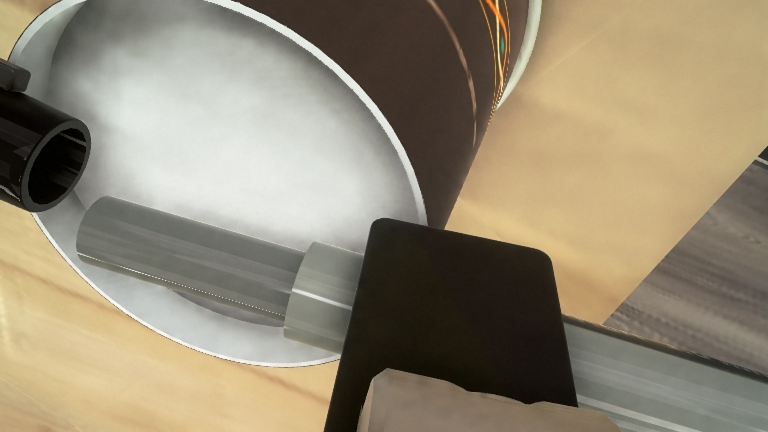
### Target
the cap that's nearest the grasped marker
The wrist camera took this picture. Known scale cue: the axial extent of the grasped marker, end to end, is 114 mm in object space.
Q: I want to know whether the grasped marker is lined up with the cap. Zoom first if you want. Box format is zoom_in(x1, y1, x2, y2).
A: zoom_in(0, 20, 410, 430)
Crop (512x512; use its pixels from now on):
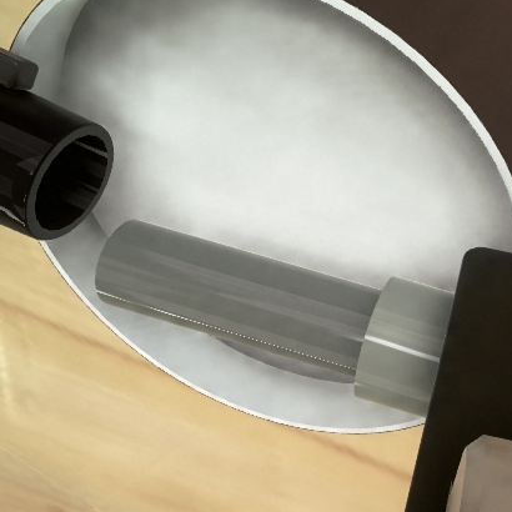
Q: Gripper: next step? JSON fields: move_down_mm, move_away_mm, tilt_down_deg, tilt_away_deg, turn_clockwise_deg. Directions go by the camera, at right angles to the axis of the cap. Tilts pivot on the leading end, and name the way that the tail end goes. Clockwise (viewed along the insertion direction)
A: {"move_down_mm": -5.0, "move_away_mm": -2.3, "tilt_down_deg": 7, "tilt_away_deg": 7, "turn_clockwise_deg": 0}
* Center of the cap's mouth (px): [73, 182]
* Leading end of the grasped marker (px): [125, 261]
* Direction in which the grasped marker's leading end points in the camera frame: [-0.96, -0.27, 0.06]
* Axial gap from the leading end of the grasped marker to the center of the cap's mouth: 7 mm
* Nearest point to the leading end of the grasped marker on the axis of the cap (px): [141, 212]
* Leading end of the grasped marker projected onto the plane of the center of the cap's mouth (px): [58, 232]
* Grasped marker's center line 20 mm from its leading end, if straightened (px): [307, 341]
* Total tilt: 10°
